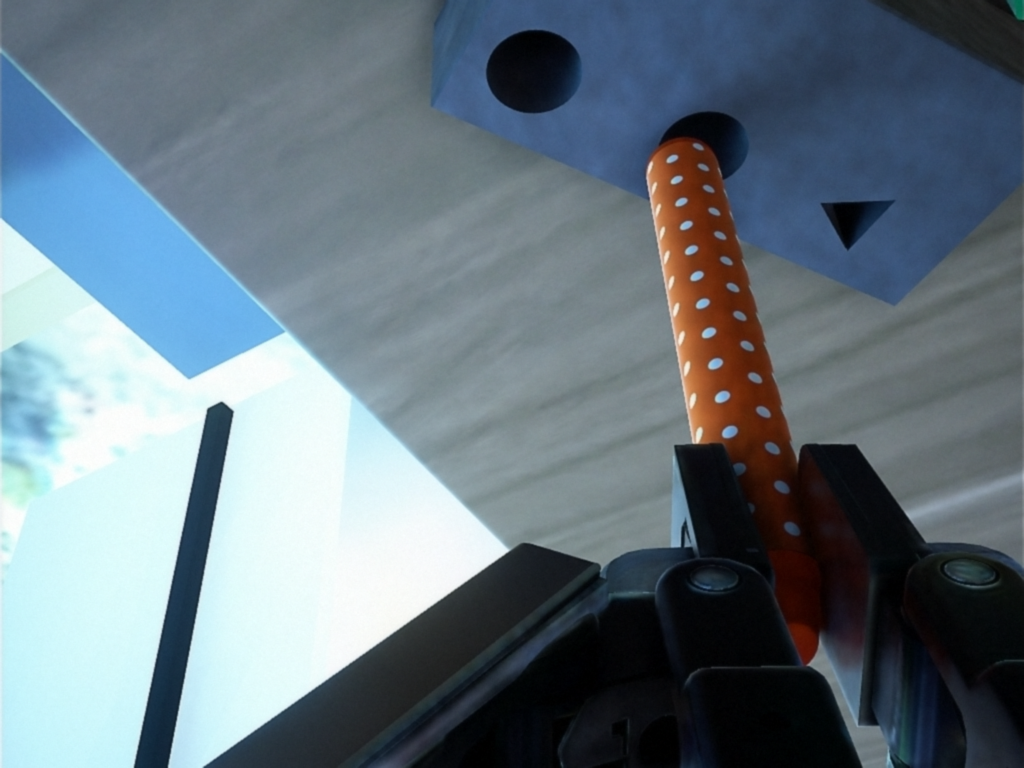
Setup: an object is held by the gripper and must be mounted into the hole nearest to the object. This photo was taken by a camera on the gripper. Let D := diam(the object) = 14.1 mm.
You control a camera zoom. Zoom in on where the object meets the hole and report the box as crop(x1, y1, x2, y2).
crop(530, 40, 840, 350)
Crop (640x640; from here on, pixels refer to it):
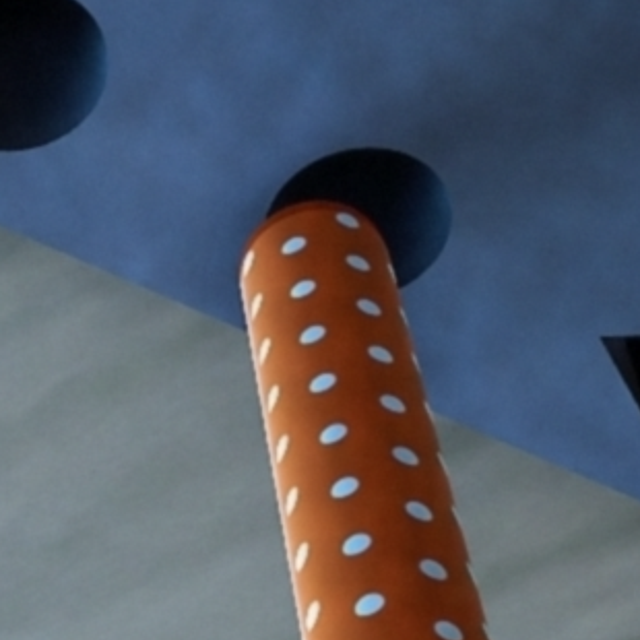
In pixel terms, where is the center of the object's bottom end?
(312, 262)
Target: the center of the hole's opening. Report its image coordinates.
(357, 226)
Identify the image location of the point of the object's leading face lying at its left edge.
(240, 279)
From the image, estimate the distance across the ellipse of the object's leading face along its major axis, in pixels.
148
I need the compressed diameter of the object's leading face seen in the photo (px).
125
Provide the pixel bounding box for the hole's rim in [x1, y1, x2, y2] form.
[264, 147, 451, 301]
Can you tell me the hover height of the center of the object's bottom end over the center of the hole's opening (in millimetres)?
6.4
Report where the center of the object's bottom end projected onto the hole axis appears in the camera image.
(366, 266)
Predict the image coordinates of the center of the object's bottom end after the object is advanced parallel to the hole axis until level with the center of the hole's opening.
(304, 222)
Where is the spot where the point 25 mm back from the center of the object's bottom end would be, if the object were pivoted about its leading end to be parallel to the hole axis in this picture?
(344, 435)
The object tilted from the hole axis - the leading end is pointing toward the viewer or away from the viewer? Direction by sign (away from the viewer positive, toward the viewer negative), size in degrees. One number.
6
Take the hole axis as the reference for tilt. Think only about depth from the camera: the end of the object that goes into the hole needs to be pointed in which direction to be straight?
Toward the camera
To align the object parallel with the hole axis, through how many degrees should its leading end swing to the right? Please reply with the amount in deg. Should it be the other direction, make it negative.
1
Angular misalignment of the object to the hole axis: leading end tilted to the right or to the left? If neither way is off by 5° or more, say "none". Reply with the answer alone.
none
